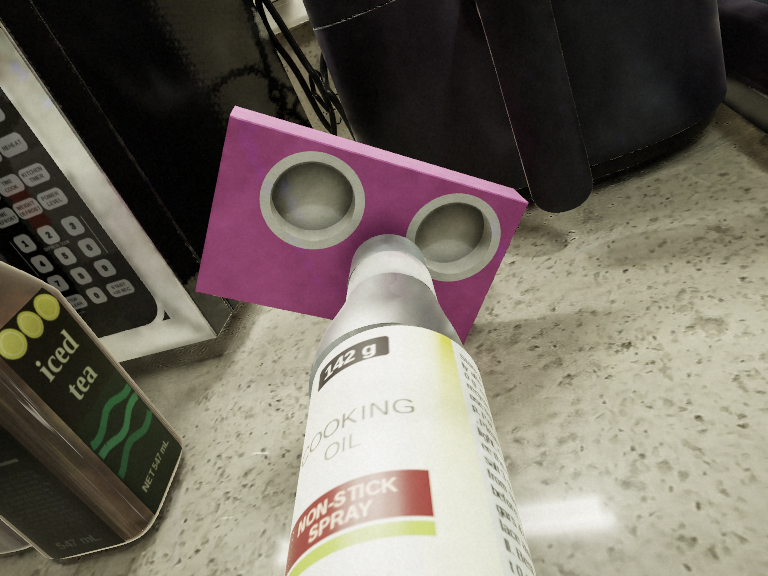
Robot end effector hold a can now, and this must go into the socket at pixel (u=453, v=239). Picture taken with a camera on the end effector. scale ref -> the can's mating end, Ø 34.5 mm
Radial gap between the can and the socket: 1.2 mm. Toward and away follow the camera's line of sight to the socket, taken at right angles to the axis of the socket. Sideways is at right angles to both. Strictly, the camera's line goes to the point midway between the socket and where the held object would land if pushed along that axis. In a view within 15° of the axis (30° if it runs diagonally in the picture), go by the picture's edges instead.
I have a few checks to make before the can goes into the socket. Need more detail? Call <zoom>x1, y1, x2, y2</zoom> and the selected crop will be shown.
<zoom>250, 90, 580, 420</zoom>
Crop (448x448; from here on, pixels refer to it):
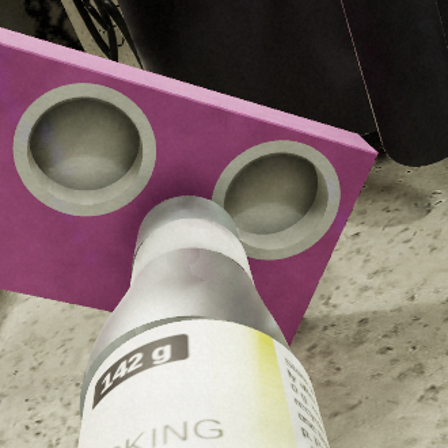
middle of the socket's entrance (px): (276, 202)
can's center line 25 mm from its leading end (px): (190, 276)
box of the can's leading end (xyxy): [137, 194, 237, 281]
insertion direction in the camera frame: [-0.14, -0.47, 0.87]
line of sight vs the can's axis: 27°
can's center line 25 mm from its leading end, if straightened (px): (199, 275)
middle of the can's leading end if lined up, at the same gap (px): (283, 213)
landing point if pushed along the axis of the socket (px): (183, 227)
